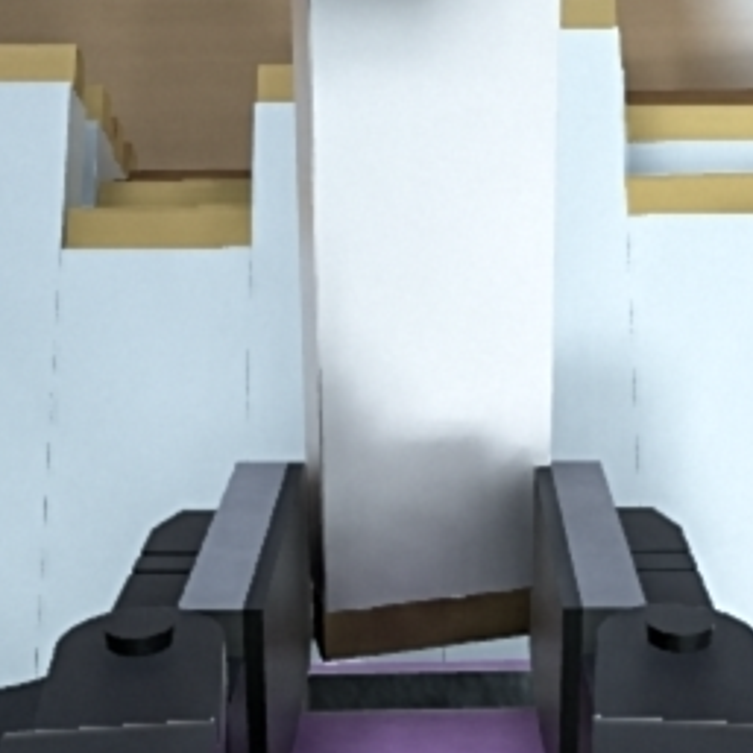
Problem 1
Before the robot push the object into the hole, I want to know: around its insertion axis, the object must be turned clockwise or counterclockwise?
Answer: Clockwise

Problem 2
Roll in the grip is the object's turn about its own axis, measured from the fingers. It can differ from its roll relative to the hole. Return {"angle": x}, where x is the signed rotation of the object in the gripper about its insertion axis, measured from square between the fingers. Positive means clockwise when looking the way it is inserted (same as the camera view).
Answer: {"angle": -14.4}

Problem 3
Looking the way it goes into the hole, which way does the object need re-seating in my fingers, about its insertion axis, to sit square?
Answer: Clockwise

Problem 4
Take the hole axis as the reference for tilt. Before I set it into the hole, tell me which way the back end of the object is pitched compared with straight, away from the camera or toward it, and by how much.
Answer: Toward the camera by 12.7°

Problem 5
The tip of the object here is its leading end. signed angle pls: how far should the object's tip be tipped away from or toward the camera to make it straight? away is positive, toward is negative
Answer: -12.7°

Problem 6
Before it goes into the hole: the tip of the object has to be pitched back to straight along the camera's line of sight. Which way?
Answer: Toward the lens
